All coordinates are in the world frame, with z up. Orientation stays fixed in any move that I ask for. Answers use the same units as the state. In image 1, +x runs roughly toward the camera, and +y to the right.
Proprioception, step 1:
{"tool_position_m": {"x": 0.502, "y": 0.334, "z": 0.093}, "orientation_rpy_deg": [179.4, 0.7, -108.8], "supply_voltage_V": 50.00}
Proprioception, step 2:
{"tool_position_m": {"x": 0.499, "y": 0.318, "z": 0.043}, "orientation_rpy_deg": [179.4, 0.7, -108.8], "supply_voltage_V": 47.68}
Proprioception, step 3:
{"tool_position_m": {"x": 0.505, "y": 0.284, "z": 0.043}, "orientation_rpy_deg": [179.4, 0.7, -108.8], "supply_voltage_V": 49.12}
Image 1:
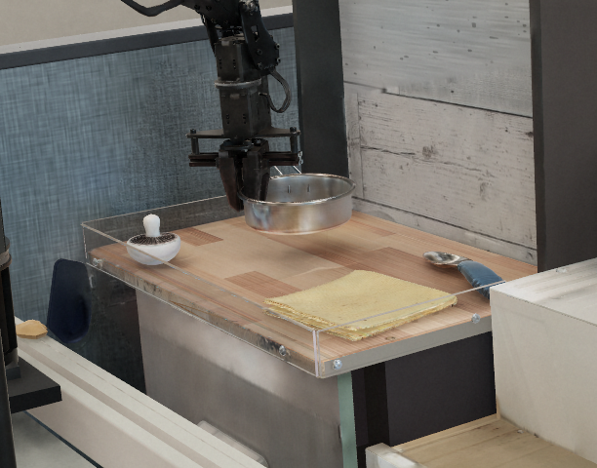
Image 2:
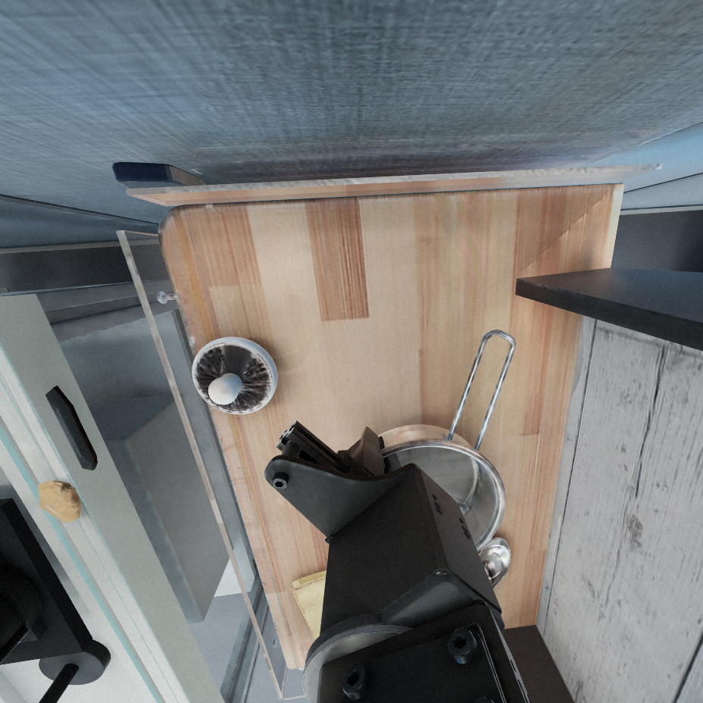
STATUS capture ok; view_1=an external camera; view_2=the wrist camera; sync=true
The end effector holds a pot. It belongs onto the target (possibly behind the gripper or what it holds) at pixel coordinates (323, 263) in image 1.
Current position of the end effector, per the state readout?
{"x": 0.505, "y": 0.284, "z": 0.043}

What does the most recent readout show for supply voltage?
49.12 V
